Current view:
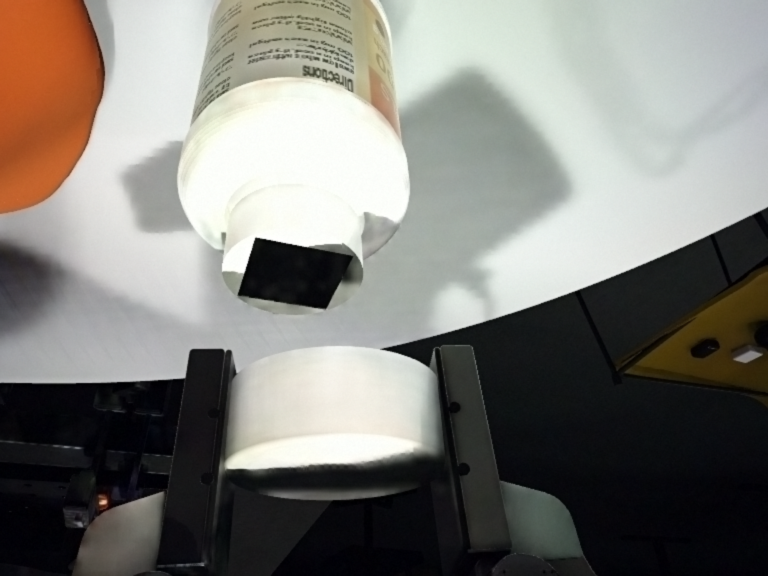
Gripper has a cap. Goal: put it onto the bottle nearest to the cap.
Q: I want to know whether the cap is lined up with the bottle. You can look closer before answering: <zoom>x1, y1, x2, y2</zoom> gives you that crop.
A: <zoom>210, 180, 580, 550</zoom>
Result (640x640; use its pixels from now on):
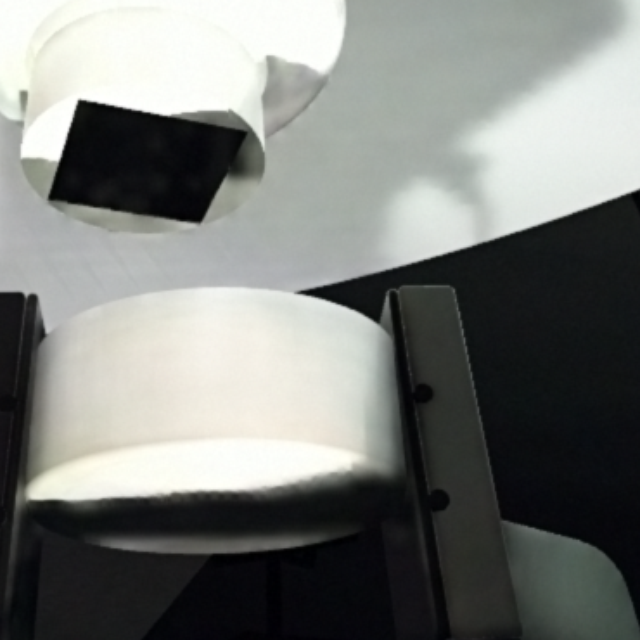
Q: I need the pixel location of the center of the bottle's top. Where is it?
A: (144, 165)
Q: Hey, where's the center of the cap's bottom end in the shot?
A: (218, 368)
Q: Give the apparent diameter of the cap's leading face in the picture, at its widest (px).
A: 360
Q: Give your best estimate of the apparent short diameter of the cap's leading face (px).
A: 141
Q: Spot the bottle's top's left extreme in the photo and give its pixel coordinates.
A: (20, 164)
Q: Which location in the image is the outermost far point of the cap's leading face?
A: (212, 428)
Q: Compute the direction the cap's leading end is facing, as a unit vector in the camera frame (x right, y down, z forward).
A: [-0.04, -0.84, 0.53]
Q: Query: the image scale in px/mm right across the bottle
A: 7.9
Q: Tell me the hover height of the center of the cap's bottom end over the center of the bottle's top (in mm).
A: 29.7
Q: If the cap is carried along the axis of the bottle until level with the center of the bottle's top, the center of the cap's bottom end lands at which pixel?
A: (214, 156)
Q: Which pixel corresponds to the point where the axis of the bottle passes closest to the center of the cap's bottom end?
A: (137, 377)
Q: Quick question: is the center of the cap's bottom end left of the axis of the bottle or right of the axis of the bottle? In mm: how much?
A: 8.9 mm right
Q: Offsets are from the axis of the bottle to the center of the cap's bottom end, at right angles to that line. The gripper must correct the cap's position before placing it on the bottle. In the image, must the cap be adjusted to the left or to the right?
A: To the left
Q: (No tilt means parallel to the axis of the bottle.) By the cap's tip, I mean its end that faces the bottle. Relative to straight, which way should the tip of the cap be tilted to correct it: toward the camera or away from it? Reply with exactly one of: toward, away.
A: away
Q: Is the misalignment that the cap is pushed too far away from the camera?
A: No
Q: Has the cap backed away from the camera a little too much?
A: No
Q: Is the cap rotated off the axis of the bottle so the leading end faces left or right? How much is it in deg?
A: 1° right
